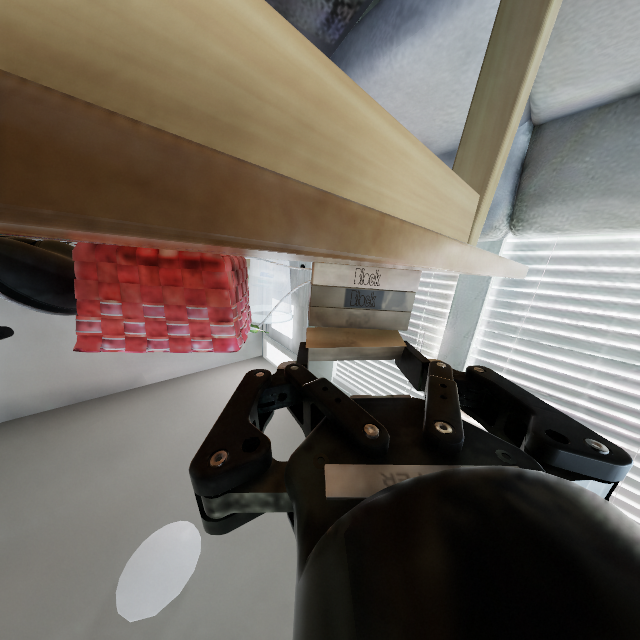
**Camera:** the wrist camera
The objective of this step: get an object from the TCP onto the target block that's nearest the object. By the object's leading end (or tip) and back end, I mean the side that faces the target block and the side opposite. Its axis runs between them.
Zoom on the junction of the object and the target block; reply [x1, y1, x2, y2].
[270, 220, 460, 410]
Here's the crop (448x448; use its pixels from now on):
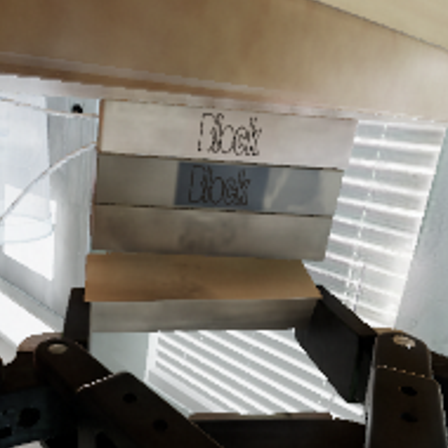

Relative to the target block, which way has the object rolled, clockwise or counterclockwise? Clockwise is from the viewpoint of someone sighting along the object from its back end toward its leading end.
Counterclockwise

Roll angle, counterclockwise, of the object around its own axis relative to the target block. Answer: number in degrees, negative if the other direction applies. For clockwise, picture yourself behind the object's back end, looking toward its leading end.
3

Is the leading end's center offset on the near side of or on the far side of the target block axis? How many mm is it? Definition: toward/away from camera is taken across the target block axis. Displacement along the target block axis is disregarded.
Can't tell exactly from this view: probably between 9.0 mm to the near side and 3.0 mm to the far side. A closer look or another angle would help.

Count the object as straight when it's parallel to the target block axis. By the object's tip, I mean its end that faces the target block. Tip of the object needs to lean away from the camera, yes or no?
Yes
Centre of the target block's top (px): (201, 244)
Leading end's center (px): (198, 273)
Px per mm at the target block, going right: 3.0
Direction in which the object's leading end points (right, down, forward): [0.01, -0.81, -0.59]
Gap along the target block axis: 8.8 mm
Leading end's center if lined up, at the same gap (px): (197, 269)
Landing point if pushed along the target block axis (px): (201, 248)
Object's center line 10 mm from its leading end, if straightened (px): (194, 301)
